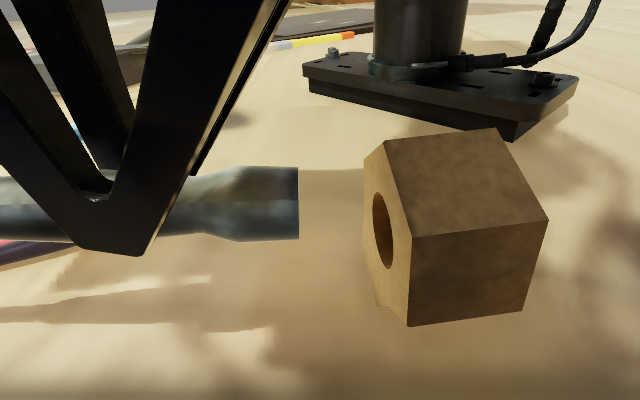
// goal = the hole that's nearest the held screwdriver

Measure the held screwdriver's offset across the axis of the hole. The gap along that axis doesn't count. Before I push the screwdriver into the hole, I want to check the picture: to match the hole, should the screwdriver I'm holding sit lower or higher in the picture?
lower
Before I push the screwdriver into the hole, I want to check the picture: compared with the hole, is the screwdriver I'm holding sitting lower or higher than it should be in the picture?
higher
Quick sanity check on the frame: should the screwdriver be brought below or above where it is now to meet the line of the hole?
Below
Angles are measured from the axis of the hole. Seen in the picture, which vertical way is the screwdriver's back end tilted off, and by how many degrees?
Up, 6°
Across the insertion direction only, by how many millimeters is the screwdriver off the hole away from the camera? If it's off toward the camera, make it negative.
-5 mm
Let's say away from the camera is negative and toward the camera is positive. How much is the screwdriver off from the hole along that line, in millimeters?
+5 mm
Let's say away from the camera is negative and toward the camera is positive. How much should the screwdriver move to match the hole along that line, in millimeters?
-5 mm
